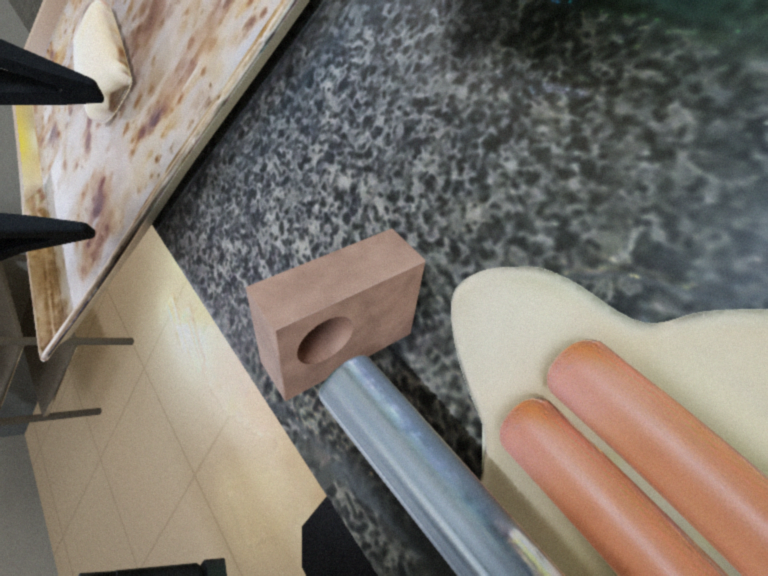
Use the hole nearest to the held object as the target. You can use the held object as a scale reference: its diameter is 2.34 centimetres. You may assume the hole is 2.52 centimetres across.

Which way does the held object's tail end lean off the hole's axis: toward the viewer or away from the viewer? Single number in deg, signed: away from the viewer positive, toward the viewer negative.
+4.0
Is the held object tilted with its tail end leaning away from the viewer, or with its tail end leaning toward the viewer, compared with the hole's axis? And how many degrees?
4.0 degrees away
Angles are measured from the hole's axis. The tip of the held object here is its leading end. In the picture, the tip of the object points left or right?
left
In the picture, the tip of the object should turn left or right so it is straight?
right
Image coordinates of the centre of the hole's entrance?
[326, 340]
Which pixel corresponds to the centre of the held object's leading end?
[344, 377]
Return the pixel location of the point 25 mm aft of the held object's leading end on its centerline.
[387, 429]
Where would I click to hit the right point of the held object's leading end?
[368, 356]
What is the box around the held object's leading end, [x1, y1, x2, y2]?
[317, 354, 369, 400]
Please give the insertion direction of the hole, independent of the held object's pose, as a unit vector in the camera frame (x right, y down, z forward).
[-0.58, -0.63, 0.52]
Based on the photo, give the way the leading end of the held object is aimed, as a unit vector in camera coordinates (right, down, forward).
[-0.64, -0.63, 0.45]
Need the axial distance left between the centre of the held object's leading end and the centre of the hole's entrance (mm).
17.3
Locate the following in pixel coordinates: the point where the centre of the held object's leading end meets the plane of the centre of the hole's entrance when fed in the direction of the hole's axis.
[320, 345]
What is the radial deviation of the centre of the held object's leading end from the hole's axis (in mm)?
2.7
